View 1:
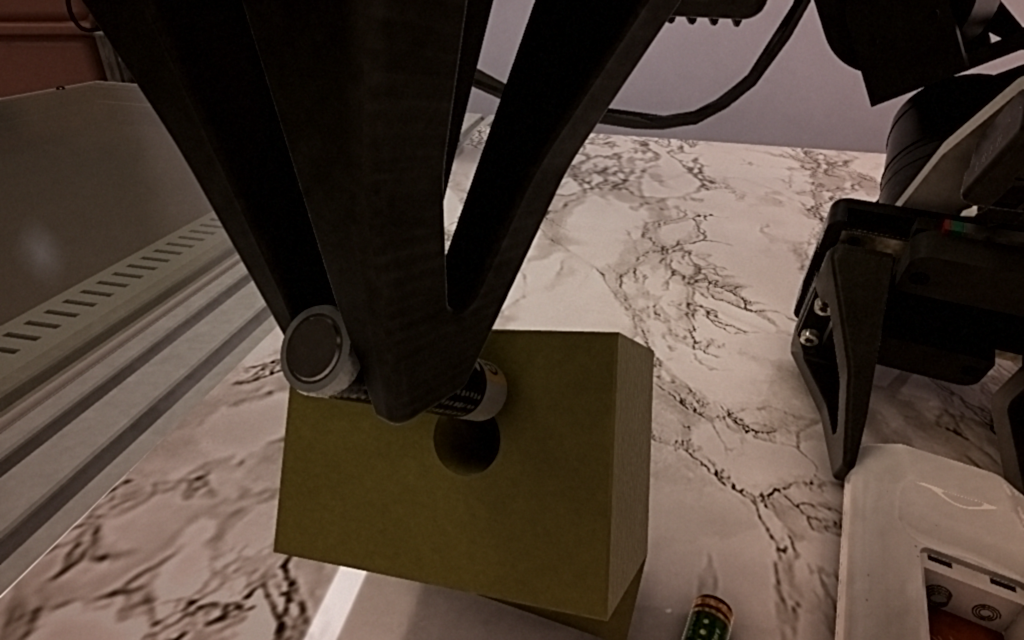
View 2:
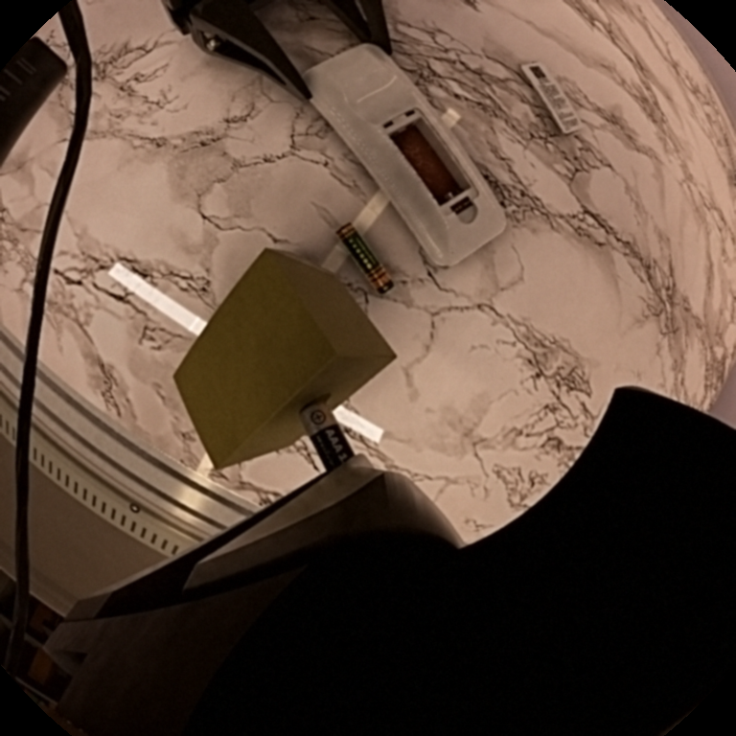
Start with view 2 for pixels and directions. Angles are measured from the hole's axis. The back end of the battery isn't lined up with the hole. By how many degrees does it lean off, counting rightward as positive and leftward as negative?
-6°
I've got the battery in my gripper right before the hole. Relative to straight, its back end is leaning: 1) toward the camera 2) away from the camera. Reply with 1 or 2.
1
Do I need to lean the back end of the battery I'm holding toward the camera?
No.
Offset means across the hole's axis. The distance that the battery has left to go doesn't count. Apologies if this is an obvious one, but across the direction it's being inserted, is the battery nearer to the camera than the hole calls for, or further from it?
nearer
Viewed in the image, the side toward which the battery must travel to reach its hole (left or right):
Right
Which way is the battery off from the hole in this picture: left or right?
left
